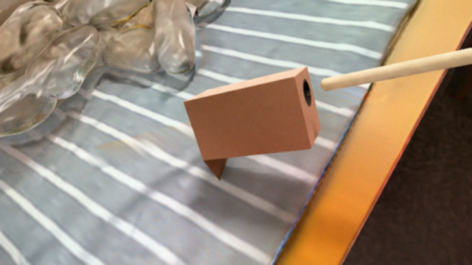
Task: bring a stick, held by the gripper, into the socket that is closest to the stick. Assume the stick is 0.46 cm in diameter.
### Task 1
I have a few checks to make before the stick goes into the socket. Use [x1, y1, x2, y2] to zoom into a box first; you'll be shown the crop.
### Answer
[270, 10, 400, 140]
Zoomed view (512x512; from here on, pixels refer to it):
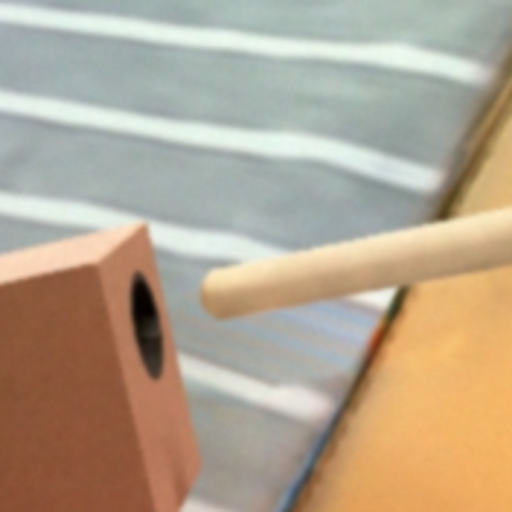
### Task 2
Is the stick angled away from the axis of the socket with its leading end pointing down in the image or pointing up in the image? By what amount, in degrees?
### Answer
0.2° up
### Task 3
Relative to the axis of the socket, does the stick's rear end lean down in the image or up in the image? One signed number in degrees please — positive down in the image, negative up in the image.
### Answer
0.2
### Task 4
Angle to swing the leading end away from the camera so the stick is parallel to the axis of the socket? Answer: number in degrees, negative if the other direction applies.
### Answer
-1.3
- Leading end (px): (203, 297)
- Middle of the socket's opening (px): (147, 325)
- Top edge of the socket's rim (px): (139, 279)
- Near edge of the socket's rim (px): (135, 328)
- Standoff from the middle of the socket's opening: 5.8 mm
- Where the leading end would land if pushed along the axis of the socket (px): (141, 310)
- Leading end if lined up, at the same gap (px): (209, 313)
